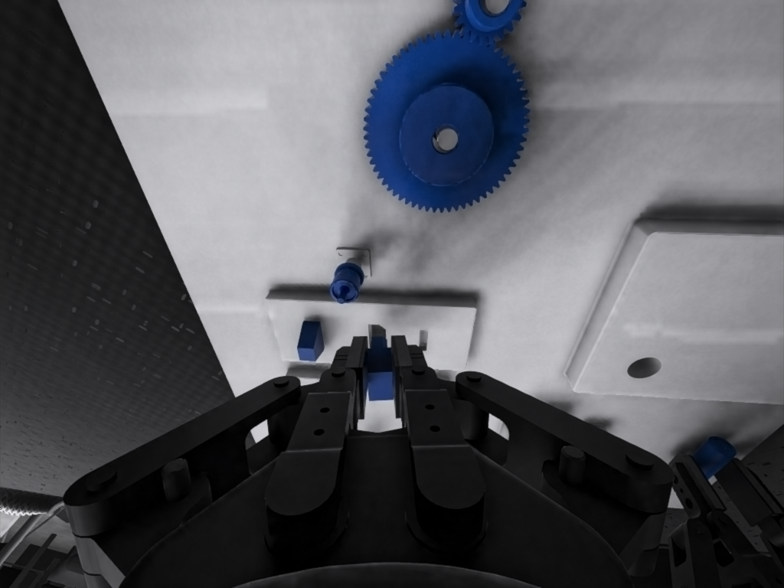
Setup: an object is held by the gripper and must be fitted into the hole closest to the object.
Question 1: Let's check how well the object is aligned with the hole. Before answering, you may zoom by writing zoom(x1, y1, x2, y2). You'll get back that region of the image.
zoom(320, 290, 430, 400)
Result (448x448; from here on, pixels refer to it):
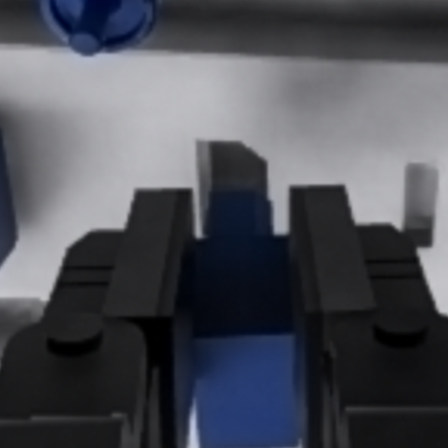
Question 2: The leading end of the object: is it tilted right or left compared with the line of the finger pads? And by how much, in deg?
0.2 deg left
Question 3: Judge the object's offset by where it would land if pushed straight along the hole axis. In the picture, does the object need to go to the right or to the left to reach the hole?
It needs to go to the left.
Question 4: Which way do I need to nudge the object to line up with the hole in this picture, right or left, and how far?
Left, 2.5 mm
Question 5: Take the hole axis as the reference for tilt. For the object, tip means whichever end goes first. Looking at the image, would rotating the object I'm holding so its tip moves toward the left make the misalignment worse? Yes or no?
Yes
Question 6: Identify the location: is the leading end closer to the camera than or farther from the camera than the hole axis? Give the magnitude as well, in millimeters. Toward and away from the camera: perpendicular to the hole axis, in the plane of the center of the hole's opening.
5.8 mm closer
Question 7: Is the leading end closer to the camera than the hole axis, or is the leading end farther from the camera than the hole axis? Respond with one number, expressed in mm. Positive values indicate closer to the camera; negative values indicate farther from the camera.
5.8
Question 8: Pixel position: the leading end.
(243, 236)
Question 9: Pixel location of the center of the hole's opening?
(232, 192)
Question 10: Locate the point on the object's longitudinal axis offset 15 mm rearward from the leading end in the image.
(244, 324)
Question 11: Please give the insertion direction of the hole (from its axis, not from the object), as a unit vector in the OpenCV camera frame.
[0.08, -0.58, 0.81]
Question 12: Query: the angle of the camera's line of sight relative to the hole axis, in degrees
43.5
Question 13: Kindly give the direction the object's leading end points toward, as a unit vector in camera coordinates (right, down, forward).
[-0.04, -0.59, 0.81]
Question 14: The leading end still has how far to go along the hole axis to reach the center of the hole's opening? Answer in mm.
14.0 mm
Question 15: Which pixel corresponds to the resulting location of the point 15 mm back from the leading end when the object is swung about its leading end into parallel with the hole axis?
(230, 323)
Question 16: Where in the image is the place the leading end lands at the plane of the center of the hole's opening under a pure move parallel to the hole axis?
(254, 165)
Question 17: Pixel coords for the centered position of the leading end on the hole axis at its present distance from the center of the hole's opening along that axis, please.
(220, 264)
